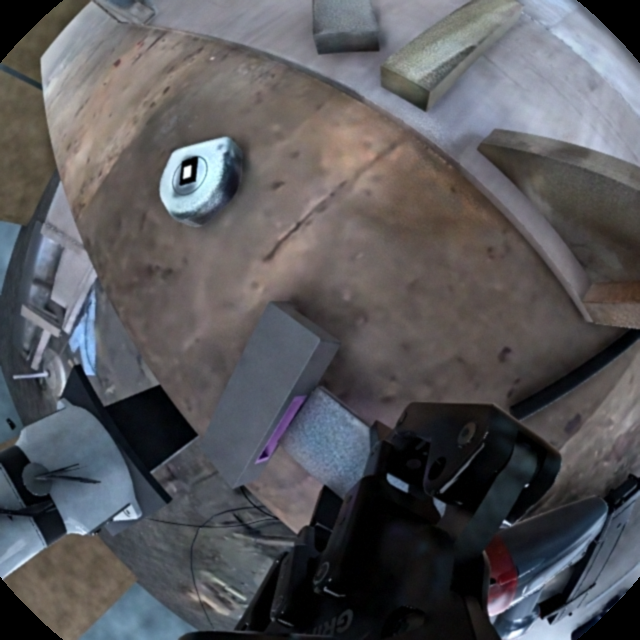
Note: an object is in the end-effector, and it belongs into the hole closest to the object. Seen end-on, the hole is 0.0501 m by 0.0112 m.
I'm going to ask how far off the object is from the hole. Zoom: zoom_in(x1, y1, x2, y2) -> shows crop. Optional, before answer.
zoom_in(220, 320, 390, 490)
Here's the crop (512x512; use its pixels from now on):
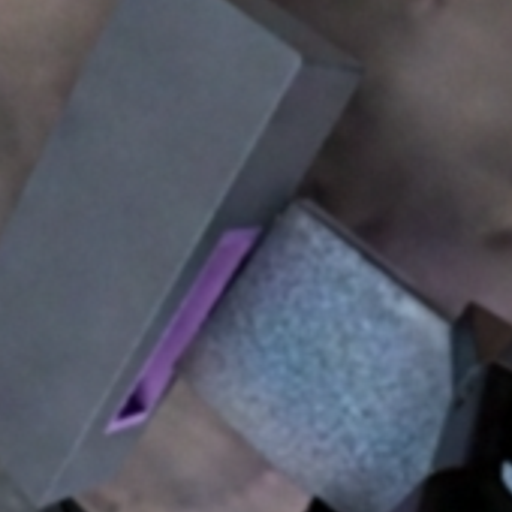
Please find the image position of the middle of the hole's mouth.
(179, 336)
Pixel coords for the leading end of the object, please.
(236, 284)
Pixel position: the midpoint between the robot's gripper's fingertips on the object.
(427, 436)
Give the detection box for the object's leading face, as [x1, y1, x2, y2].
[169, 195, 305, 367]
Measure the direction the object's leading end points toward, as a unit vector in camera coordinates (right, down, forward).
[-0.72, -0.49, 0.49]
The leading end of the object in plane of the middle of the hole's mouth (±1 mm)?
Yes
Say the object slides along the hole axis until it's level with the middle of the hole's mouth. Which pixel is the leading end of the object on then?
(235, 284)
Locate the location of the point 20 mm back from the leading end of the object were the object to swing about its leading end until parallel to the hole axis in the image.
(304, 346)
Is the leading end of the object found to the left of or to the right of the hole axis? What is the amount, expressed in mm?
16.1 mm right
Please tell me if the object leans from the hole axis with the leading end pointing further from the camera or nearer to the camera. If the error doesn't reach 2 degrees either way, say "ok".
ok
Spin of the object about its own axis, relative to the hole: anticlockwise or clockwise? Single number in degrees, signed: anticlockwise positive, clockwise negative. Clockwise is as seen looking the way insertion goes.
-5
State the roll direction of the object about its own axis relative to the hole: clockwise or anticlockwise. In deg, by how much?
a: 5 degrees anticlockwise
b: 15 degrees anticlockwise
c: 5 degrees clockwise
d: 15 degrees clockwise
c
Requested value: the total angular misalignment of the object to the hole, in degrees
1
